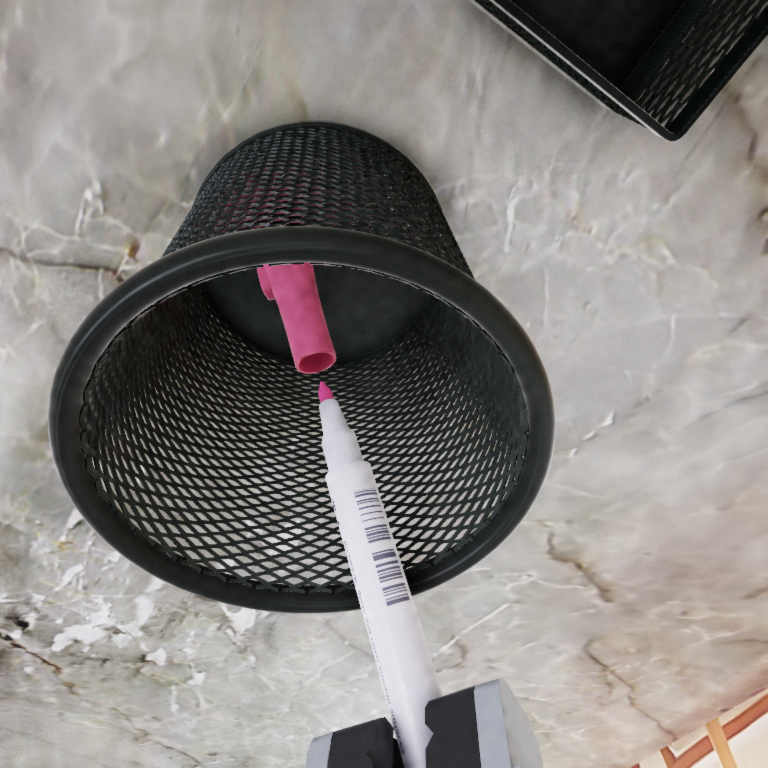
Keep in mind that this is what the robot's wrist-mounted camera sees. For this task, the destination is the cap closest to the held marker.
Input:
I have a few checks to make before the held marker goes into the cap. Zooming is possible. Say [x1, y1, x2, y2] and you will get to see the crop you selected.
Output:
[240, 300, 430, 490]
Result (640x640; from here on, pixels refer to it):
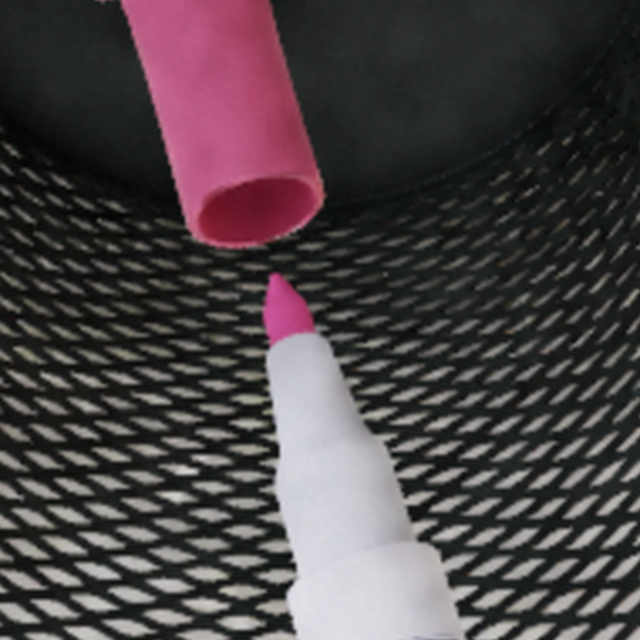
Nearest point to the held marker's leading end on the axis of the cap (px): (278, 285)
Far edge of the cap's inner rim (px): (265, 239)
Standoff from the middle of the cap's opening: 6.7 mm
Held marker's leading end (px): (275, 276)
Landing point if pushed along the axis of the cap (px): (253, 201)
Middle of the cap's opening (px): (256, 210)
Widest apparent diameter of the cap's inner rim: 121 px
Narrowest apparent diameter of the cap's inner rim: 60 px
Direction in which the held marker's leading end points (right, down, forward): [-0.30, -0.85, 0.43]
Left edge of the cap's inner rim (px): (197, 227)

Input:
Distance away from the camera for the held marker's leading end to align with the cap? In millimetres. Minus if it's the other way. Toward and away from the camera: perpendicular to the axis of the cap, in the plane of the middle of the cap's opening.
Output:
+1.6
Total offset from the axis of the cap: 1.6 mm
